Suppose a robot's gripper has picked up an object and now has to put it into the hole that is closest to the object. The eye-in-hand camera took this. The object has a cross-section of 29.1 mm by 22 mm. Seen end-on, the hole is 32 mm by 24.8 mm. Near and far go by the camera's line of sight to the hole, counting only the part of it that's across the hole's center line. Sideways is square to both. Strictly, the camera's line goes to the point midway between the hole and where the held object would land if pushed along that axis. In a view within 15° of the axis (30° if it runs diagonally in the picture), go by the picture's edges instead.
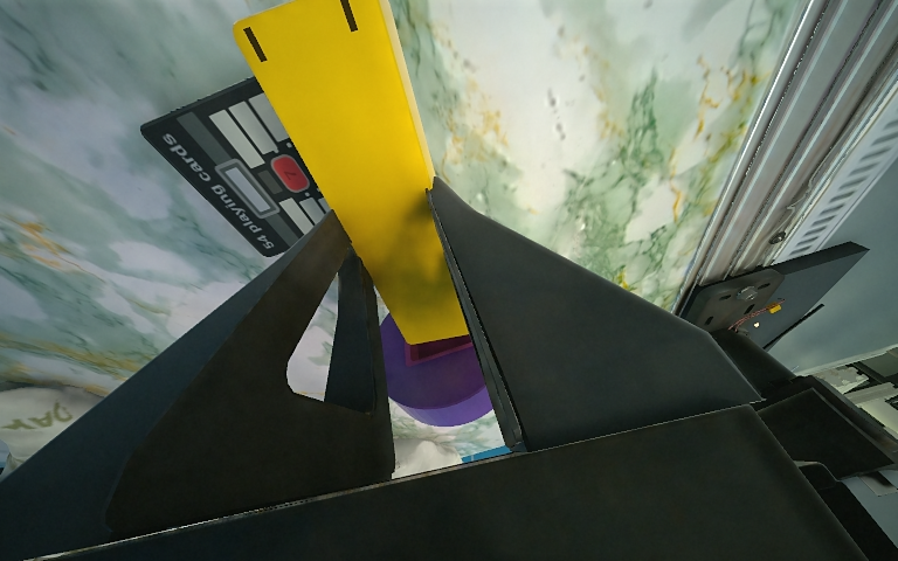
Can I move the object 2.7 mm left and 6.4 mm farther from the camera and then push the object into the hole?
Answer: Not yet. Tilt the object's rear end 5 deg left, pivoting on its leading end. Twist it 7 deg counterclockwise, as seen from its rear end. Then make that move, and guide it straight in.
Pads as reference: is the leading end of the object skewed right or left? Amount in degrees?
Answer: 0 deg
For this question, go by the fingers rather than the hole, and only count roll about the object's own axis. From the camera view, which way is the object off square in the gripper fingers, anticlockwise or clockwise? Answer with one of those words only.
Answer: clockwise
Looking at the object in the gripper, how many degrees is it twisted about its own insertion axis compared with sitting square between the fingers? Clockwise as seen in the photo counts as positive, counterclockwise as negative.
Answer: 5°
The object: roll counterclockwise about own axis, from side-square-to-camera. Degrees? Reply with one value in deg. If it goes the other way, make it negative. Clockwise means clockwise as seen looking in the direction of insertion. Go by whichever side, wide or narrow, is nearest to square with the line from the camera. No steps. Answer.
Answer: -15
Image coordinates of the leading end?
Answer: [439, 321]
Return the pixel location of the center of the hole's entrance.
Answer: [438, 331]
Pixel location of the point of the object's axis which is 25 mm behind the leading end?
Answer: [423, 281]
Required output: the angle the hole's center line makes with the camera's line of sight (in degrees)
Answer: 40
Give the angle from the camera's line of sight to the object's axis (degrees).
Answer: 43
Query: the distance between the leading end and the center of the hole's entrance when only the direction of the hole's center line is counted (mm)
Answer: 13.4
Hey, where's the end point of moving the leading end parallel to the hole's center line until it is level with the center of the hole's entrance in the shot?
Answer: [448, 337]
